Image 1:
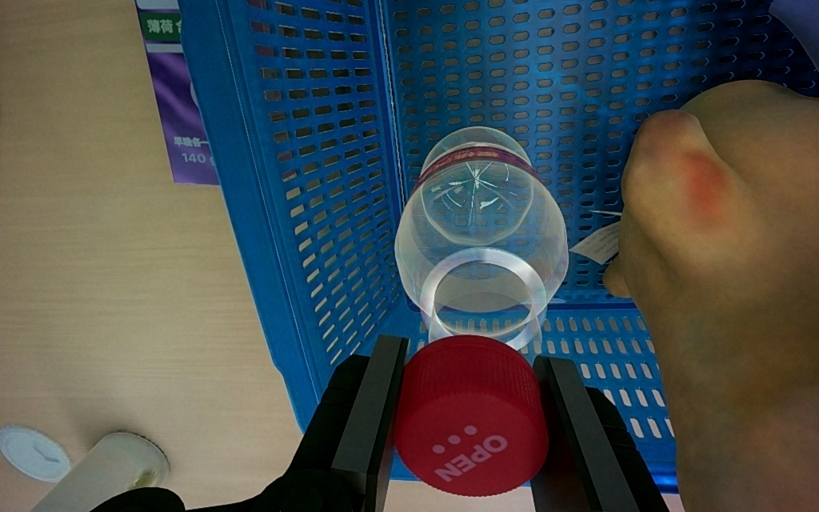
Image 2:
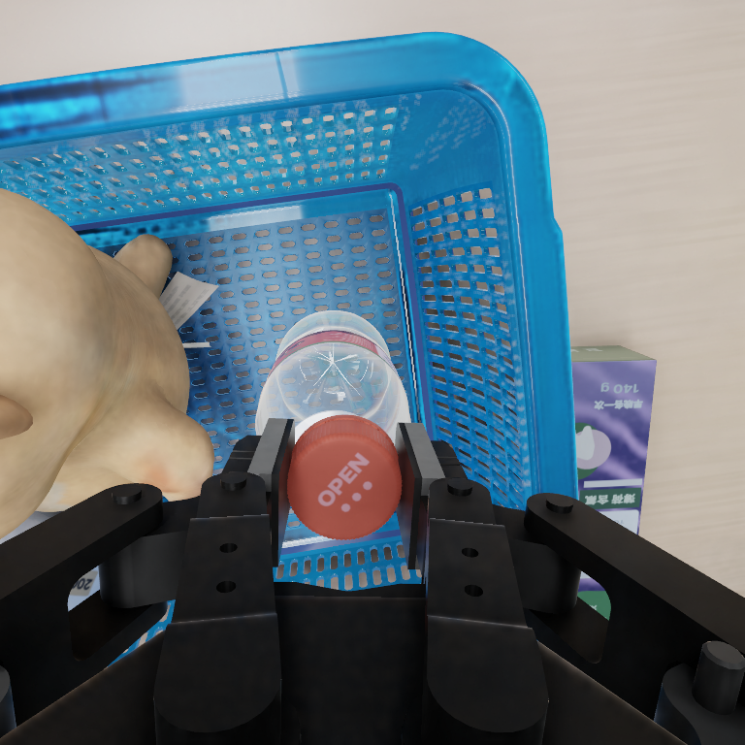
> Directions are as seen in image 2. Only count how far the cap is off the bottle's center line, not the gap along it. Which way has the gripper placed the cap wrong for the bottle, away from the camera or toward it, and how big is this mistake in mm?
Toward the camera, 7.5 mm.

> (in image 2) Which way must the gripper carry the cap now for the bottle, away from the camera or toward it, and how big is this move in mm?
Away from the camera, 7.5 mm.

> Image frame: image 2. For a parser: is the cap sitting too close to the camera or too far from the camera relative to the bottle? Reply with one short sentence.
It is too close to the camera.

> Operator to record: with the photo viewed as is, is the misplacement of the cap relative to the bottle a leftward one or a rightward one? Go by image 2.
Rightward
